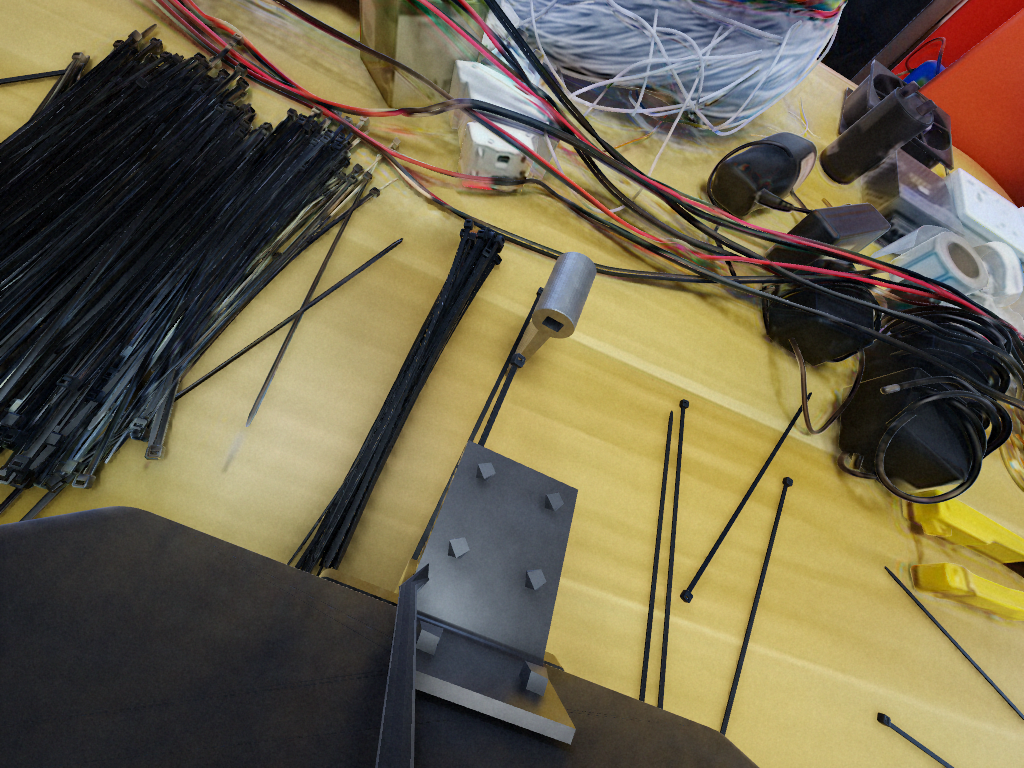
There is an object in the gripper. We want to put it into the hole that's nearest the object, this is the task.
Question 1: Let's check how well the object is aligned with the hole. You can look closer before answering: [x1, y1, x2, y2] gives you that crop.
[450, 260, 600, 410]
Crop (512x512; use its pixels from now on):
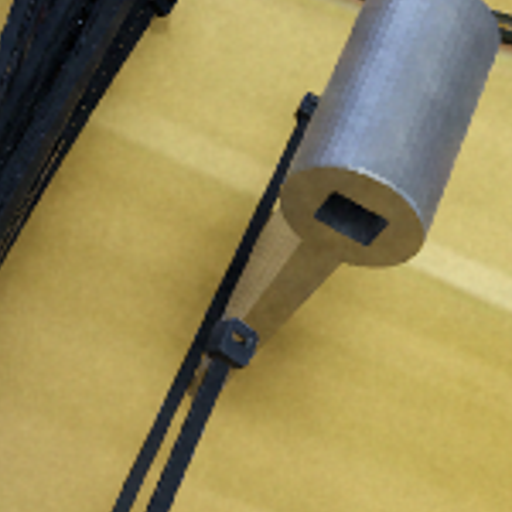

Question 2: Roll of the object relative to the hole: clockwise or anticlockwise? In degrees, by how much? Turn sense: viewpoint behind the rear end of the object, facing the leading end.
Can't tell exactly from this view: somewhere between 38° clockwise and 2° clockwise. A closer look or another angle would help.

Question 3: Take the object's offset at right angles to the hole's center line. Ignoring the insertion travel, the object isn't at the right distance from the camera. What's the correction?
Bring it closer to the camera.

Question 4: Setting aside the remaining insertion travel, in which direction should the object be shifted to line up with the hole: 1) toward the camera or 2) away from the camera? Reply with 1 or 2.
1

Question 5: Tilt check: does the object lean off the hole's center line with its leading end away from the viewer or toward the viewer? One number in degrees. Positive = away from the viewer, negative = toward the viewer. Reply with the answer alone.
-8

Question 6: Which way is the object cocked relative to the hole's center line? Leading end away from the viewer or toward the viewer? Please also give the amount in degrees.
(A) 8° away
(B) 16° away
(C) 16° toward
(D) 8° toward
D

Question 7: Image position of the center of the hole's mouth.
(350, 219)

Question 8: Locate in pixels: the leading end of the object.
(239, 326)

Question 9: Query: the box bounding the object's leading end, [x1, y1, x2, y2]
[216, 314, 262, 338]

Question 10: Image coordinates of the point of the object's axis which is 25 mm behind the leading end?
(166, 497)

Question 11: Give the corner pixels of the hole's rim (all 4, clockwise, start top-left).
(333, 190), (390, 221), (367, 247), (311, 217)

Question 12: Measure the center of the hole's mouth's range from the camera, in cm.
19.8 cm

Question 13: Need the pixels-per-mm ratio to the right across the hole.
7.5

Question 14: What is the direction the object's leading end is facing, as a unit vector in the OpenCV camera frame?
[0.37, -0.87, 0.32]

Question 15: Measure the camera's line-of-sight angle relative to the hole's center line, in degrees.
54°

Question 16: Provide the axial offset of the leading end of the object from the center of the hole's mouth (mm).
21 mm

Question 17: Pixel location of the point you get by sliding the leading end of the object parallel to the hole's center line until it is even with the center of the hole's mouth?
(292, 206)

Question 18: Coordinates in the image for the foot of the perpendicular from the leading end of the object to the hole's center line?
(299, 341)

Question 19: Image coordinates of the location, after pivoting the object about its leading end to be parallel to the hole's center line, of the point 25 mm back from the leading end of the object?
(167, 488)

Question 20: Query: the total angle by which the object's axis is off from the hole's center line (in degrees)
8°
